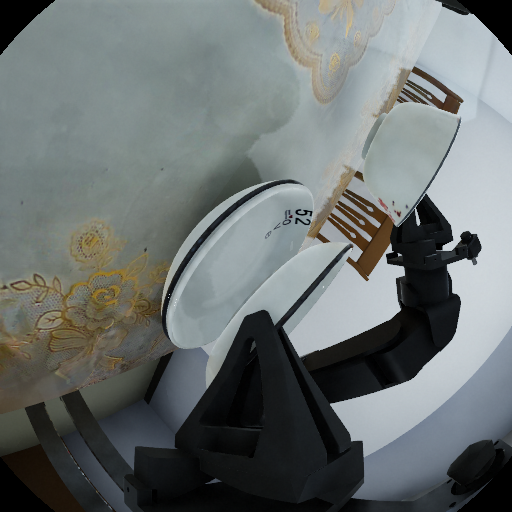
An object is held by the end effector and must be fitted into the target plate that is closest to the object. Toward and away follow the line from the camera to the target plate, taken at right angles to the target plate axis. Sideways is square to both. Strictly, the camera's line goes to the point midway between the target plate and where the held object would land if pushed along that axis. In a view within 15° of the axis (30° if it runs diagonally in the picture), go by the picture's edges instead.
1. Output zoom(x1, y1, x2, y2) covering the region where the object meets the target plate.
zoom(60, 170, 350, 460)
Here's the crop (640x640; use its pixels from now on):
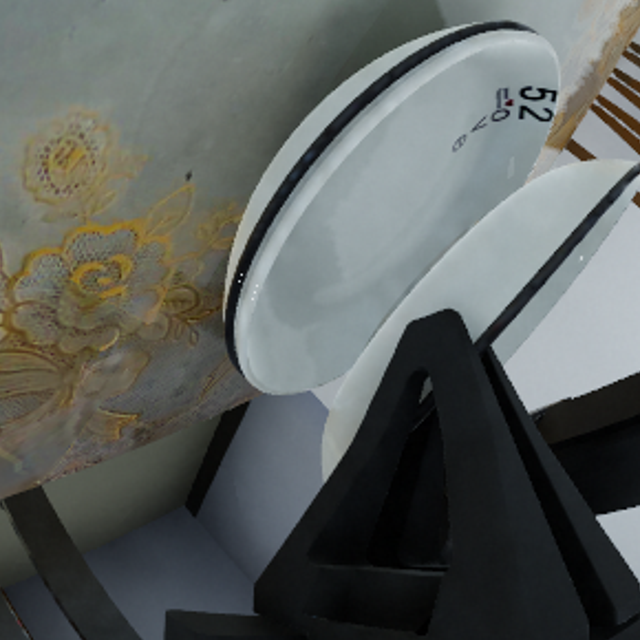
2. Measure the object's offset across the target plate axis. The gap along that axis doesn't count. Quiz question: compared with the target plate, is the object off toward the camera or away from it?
Away from it
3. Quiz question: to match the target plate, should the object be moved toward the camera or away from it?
Toward it
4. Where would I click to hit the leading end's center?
(440, 296)
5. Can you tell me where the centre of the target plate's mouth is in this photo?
(428, 235)
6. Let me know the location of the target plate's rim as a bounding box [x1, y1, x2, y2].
[249, 41, 557, 389]
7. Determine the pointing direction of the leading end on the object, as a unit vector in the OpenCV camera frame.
[-0.72, -0.59, 0.36]
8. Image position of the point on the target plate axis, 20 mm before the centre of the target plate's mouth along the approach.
(464, 266)
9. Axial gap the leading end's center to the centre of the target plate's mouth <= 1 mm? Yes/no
no
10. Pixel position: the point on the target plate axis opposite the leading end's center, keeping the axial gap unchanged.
(462, 264)
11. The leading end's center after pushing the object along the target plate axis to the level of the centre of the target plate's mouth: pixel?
(408, 268)
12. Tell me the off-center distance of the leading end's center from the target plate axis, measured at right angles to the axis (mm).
18.1 mm
